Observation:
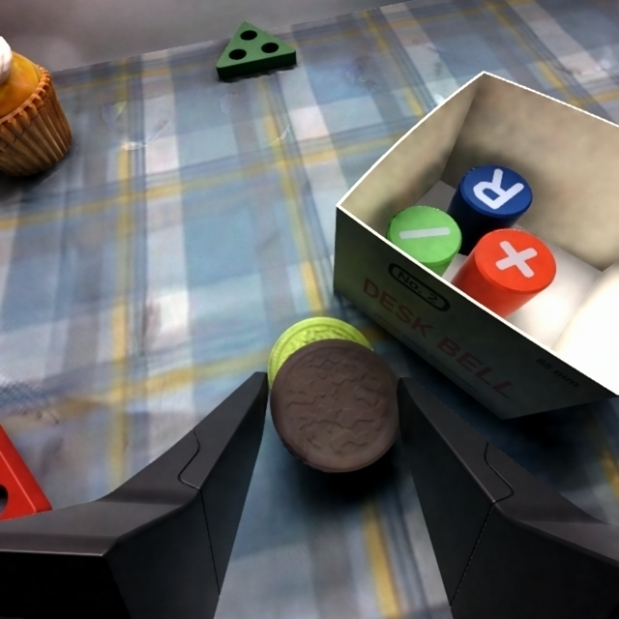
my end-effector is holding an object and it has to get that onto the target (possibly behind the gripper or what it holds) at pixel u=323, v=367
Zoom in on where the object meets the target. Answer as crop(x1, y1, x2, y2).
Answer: crop(200, 270, 530, 600)
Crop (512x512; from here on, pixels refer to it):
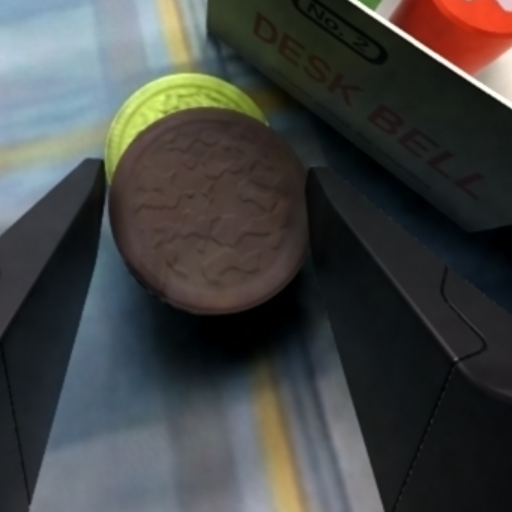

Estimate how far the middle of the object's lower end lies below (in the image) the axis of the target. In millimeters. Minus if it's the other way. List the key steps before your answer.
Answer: Lower end at (209, 206), target at (191, 152)
Gap along the axis ≈ 10.5 mm
Pushed straight on, it lands at (208, 212)
Its miss has a component of 60.8 px toward the bottom of the picture
Scale that way ≈ 4.0 px/mm
Offset = 60.8 / 4.0 = 15.2 mm
Answer: +15.2

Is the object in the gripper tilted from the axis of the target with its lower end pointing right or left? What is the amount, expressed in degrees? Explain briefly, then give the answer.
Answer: Lower end at (209, 206)
10 mm back along its center line: (212, 194)
If it were straight, that would be at (210, 199)
The difference has a component of 1.9 px right
At about 4.77 px/mm, that's 1.9 / 4.77 = 0.4 mm
Its back end leans asin(0.4 / 10) = 2° that way, so its lower end points left
Answer: left, 2 degrees
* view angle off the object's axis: 15 degrees
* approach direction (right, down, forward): [0.05, 0.41, 0.91]
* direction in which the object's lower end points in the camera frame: [0.01, 0.51, 0.86]
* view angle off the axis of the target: 14 degrees
